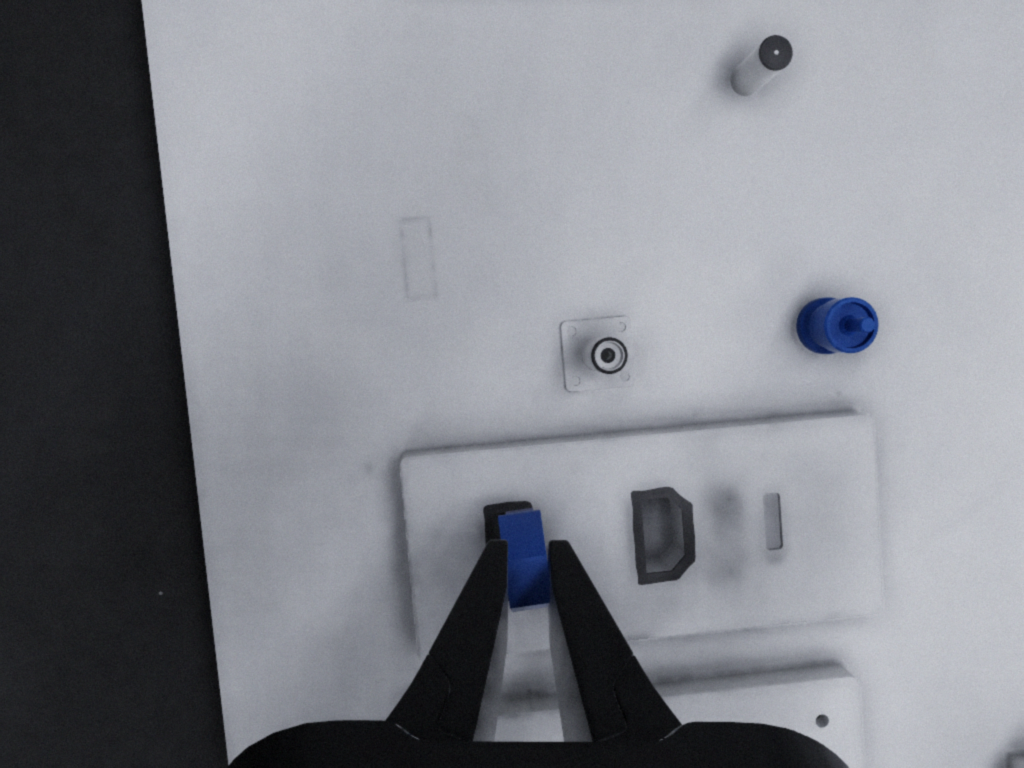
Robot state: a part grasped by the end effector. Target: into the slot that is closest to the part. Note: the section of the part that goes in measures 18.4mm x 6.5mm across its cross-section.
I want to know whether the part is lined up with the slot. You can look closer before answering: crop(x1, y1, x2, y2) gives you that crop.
crop(420, 440, 610, 630)
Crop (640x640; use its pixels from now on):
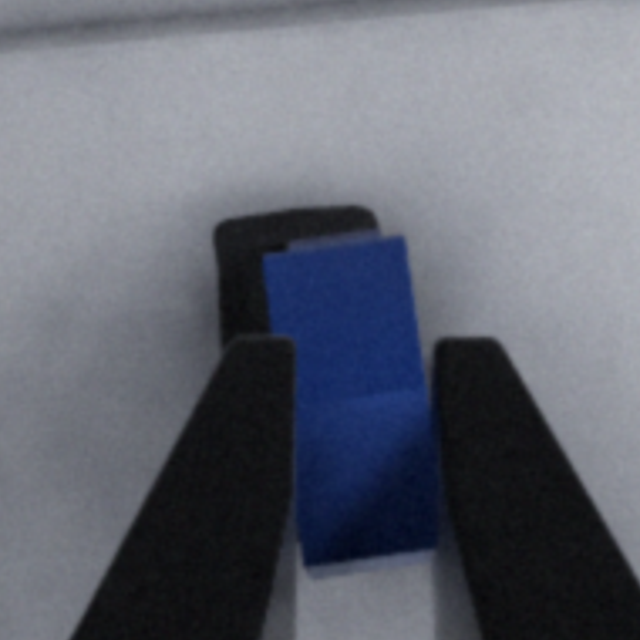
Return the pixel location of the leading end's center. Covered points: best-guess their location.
[354, 363]
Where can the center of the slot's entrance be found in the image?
[307, 375]
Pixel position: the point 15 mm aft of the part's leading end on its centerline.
[359, 423]
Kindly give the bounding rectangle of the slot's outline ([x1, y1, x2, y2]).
[243, 236, 371, 513]
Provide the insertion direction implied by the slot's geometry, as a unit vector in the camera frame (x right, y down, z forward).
[-0.06, -0.06, 1.00]
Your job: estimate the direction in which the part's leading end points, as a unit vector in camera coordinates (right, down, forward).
[0.00, -0.04, 1.00]
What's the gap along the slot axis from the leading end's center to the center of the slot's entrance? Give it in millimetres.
5.0 mm
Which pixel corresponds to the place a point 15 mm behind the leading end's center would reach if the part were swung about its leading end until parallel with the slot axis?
[371, 427]
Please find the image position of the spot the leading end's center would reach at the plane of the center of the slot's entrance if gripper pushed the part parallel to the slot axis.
[349, 344]
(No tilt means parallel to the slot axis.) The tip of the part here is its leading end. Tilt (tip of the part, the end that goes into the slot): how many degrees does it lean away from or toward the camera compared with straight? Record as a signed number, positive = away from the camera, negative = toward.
2°
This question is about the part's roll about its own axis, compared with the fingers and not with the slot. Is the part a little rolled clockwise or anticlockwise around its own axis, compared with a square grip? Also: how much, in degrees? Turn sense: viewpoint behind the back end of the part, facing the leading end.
anticlockwise, 9°
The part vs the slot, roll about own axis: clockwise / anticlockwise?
anticlockwise
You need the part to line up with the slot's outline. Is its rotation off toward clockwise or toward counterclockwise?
It's off toward counterclockwise.
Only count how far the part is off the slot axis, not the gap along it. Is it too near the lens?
Yes
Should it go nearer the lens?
No
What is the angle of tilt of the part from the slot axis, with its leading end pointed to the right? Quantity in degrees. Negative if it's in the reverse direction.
3
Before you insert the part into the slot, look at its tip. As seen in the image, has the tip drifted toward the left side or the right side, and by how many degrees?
The right side, 3 degrees
